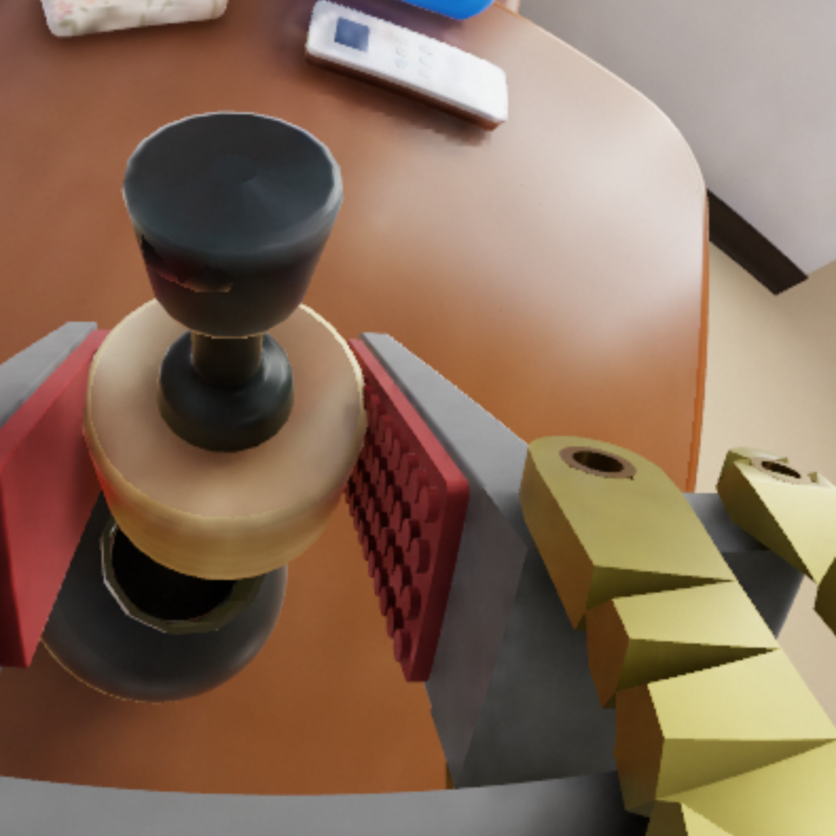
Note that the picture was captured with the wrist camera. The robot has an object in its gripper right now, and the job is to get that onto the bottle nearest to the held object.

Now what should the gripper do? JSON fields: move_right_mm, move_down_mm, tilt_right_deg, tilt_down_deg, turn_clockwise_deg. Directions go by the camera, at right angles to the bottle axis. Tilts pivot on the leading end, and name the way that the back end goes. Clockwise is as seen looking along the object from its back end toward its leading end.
{"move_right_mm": -2.4, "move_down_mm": 11.0, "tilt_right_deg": 10, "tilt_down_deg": 14, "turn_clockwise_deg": 0}

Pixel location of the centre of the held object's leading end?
(222, 466)

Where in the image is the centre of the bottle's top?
(186, 549)

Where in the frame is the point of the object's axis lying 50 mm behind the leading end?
(231, 233)

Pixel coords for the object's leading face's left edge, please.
(102, 469)

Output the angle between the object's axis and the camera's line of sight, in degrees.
26 deg

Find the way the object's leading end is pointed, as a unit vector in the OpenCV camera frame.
[-0.05, 0.44, 0.90]

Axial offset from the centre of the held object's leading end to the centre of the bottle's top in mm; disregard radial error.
Can't tell exactly when looking along the axis: about 19 to 33 mm. A side view would help.

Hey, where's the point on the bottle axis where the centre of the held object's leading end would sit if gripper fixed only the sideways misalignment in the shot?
(206, 536)

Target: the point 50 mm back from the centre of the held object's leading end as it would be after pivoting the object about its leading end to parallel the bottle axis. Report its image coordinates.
(329, 349)

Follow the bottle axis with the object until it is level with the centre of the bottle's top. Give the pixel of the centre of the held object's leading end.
(200, 491)
